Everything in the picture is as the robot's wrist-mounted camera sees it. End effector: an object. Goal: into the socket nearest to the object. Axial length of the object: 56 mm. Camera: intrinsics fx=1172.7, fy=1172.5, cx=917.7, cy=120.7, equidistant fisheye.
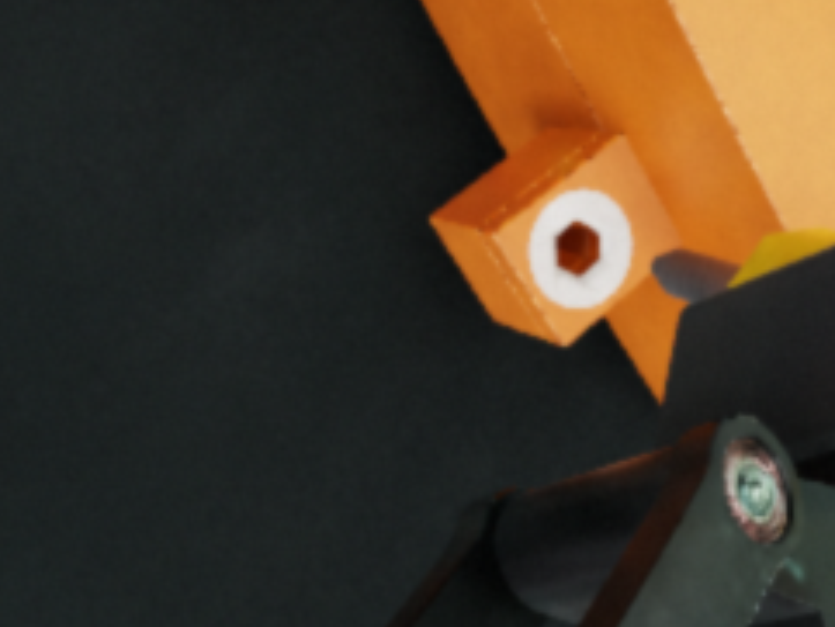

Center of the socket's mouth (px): [581, 249]
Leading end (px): [659, 265]
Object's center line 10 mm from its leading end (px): [712, 283]
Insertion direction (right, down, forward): [-0.72, -0.02, 0.70]
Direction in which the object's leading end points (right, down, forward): [-0.68, -0.07, 0.73]
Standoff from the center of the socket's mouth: 27.7 mm
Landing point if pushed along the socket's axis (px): [536, 238]
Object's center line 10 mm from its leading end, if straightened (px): [716, 278]
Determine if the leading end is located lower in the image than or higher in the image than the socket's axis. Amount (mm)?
Higher, 0.1 mm
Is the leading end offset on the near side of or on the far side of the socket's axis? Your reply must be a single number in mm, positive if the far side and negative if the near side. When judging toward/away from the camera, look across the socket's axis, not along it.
-6.6
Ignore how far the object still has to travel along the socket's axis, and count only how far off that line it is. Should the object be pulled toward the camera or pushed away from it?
pushed
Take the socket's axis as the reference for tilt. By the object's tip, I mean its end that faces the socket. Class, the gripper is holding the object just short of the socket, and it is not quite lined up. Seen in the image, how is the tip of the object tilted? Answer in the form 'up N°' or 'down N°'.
up 3°
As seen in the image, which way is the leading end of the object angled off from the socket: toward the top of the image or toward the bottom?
top
